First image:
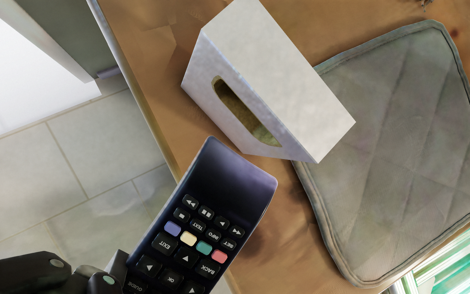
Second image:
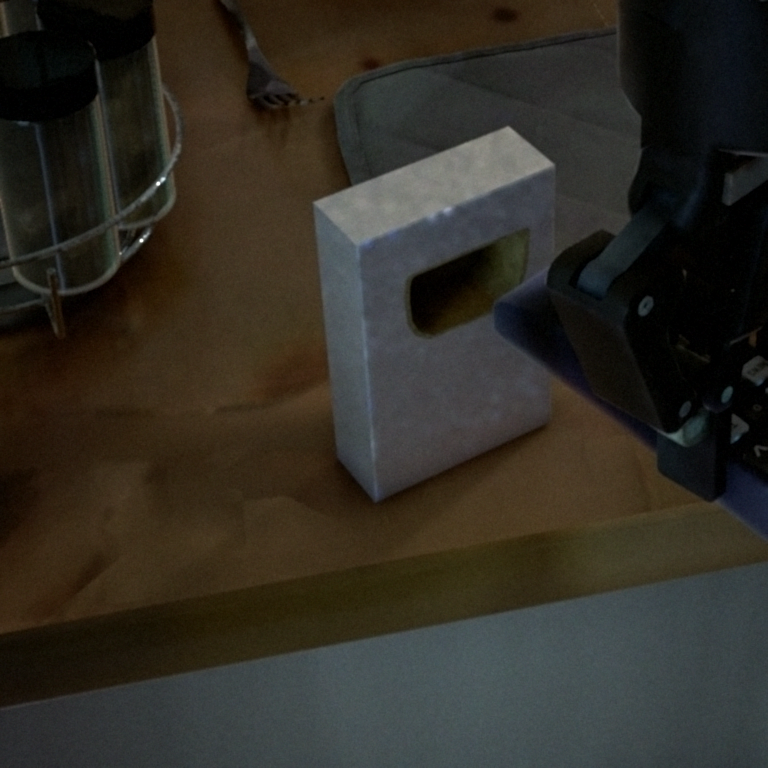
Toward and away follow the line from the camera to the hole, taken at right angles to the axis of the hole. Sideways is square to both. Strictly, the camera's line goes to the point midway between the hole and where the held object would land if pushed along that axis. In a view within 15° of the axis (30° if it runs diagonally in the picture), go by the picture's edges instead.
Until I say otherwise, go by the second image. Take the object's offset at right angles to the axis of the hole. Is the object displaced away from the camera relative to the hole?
Yes
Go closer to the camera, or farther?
Closer.
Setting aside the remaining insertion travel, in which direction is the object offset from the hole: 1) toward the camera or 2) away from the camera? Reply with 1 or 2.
2
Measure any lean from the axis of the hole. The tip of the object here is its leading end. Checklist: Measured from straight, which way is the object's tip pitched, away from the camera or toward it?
The tip is pitched 13° toward the camera.
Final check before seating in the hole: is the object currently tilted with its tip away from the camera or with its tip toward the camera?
It is tilted with its tip 13° toward the camera.
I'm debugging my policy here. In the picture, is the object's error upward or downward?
Upward
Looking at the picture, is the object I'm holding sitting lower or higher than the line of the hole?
higher
